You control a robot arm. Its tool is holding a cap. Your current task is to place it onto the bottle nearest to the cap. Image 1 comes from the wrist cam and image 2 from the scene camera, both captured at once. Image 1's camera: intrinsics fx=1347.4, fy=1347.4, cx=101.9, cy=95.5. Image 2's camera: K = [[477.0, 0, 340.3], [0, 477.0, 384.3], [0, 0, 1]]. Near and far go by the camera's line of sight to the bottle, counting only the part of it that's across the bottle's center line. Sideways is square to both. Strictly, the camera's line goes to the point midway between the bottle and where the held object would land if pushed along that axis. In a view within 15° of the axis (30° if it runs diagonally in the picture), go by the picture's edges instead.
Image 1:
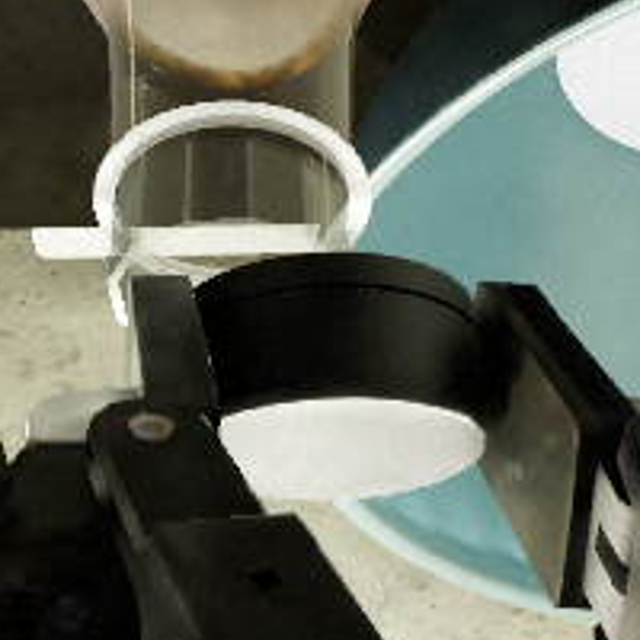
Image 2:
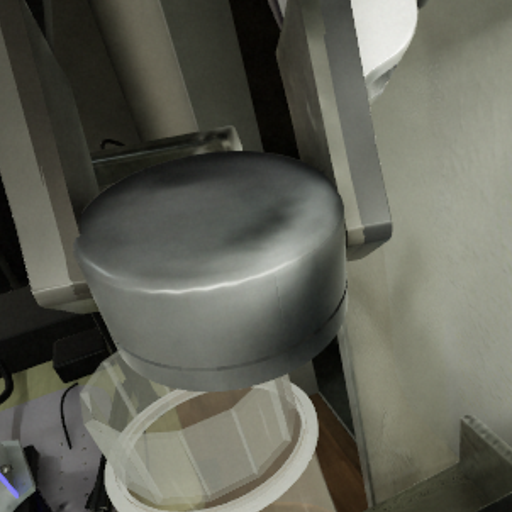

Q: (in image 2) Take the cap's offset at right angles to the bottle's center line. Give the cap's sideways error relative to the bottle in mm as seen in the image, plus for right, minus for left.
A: +11.5 mm

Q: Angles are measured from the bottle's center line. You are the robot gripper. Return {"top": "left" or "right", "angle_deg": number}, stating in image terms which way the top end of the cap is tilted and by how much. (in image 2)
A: {"top": "right", "angle_deg": 3}

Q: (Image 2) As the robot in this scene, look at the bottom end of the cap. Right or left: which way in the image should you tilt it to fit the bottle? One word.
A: right

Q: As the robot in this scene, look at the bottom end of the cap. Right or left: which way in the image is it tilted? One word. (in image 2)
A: left

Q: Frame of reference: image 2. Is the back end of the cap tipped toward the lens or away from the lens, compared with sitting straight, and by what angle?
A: Toward the lens, 11°

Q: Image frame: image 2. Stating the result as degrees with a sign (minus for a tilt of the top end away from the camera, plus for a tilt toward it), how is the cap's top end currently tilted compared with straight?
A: +11°

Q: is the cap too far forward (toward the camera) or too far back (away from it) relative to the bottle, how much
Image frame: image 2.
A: too far back, 3.5 mm

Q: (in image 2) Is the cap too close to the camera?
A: No.

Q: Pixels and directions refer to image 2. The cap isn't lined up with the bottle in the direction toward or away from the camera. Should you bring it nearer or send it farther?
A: Nearer
